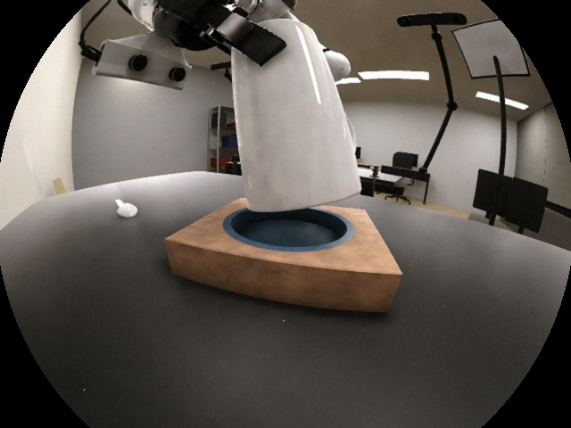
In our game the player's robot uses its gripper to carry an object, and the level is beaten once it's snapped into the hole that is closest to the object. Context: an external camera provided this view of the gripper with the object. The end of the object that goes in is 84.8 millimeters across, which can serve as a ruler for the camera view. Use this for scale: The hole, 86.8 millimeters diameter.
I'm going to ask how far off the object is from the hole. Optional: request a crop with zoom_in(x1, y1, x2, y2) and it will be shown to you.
zoom_in(150, 0, 420, 270)
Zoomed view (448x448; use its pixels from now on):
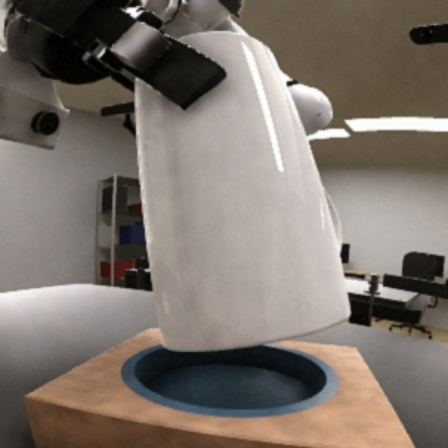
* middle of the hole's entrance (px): (230, 366)
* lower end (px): (256, 326)
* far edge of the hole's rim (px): (234, 341)
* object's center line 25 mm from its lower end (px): (246, 271)
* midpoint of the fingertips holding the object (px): (245, 136)
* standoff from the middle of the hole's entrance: 18 mm
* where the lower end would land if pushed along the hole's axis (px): (253, 365)
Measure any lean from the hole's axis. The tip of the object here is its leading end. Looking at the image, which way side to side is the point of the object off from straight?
Right
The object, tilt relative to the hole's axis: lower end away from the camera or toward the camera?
toward
